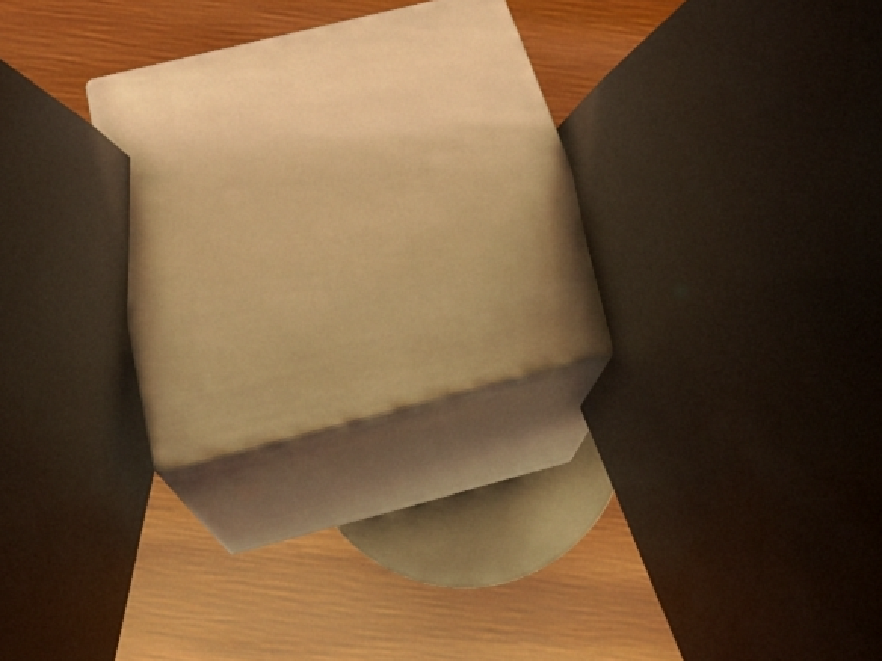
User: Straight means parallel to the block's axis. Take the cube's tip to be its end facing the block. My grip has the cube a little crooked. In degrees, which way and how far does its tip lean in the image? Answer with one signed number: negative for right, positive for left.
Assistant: -2°
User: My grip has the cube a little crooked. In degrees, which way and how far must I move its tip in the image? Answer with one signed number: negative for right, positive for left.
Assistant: 2°
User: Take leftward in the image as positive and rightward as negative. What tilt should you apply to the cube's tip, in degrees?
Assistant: 2°
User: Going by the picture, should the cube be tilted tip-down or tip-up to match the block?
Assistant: tip-up
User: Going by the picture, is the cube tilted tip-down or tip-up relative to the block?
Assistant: tip-down
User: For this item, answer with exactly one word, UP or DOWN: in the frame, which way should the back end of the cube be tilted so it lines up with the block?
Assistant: DOWN
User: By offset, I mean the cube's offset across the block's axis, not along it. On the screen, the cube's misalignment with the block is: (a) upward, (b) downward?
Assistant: (a) upward
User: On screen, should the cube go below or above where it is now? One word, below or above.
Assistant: below
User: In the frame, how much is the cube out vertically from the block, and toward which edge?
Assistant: 5.8 mm, toward the top edge
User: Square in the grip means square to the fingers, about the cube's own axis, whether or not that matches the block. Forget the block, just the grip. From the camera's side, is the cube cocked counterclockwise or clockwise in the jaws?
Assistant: counterclockwise
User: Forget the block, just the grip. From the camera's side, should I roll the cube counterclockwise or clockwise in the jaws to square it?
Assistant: clockwise
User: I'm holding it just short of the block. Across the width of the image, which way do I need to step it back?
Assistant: To the right.
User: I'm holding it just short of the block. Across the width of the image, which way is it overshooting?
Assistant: To the left.
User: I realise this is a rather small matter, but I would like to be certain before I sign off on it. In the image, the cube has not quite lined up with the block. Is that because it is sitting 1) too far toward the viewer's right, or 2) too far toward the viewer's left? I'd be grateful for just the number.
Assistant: 2
